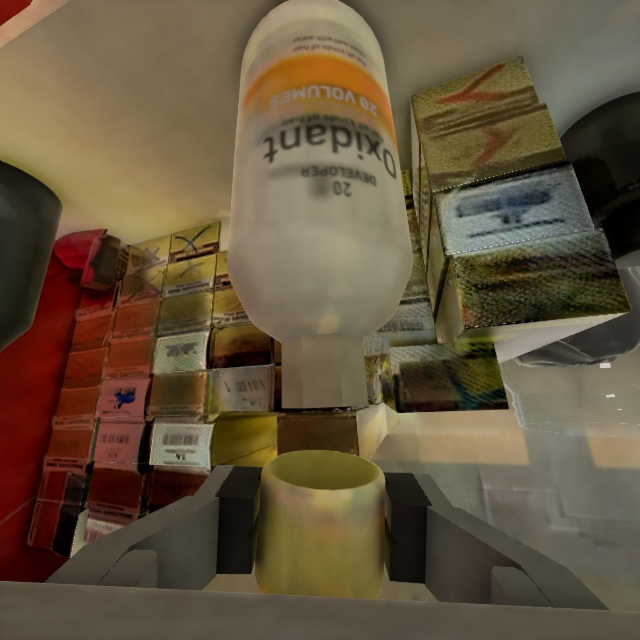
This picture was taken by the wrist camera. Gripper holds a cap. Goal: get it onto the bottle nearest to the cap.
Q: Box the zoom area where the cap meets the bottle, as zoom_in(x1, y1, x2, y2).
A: zoom_in(190, 330, 500, 640)
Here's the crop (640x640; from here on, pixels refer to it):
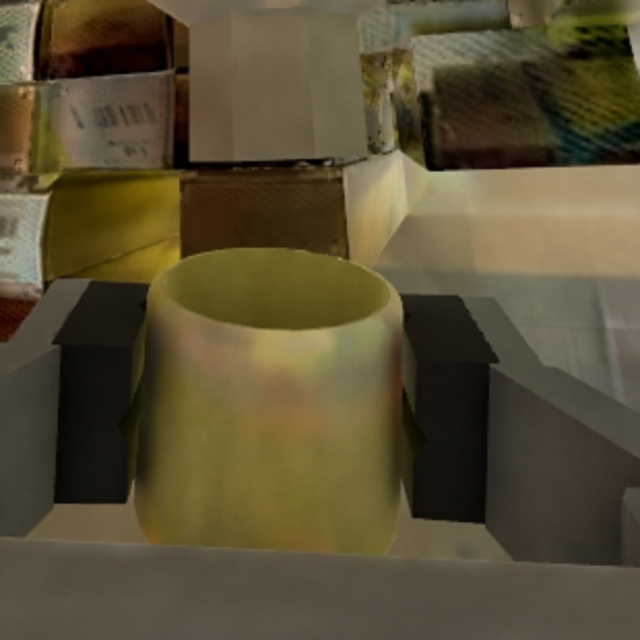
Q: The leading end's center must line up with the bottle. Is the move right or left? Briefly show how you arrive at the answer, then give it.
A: Leading end at (275, 281), bottle at (280, 157)
Gap along the axis ≈ 15.8 mm
Pushed straight on, it lands at (270, 158)
Its miss has a component of 9.7 px left
Scale that way ≈ 6.67 px/mm
Offset = 9.7 / 6.67 = 1.5 mm
Final answer: Right
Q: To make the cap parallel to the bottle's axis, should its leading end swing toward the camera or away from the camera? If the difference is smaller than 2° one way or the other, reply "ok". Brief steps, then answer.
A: Leading end at (275, 281)
20 mm back along its center line: (268, 447)
If it were straight, that would be at (281, 457)
The difference has a component of 8.6 px away from the camera
At about 4.2 px/mm, that's 8.6 / 4.2 = 2.0 mm
Its back end leans asin(2.0 / 20) = 6° that way, so its leading end points toward the camera
Final answer: Away
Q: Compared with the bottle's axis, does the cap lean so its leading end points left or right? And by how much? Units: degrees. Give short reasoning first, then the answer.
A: Leading end at (275, 281)
20 mm back along its center line: (268, 447)
If it were straight, that would be at (281, 457)
The difference has a component of 12.6 px left
At about 7.83 px/mm, that's 12.6 / 7.83 = 1.6 mm
Its back end leans asin(1.6 / 20) = 5° that way, so its leading end points right
Final answer: Right, 5°
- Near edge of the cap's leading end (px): (274, 337)
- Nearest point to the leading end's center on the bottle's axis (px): (284, 269)
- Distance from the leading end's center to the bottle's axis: 7.3 mm
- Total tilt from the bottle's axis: 7°
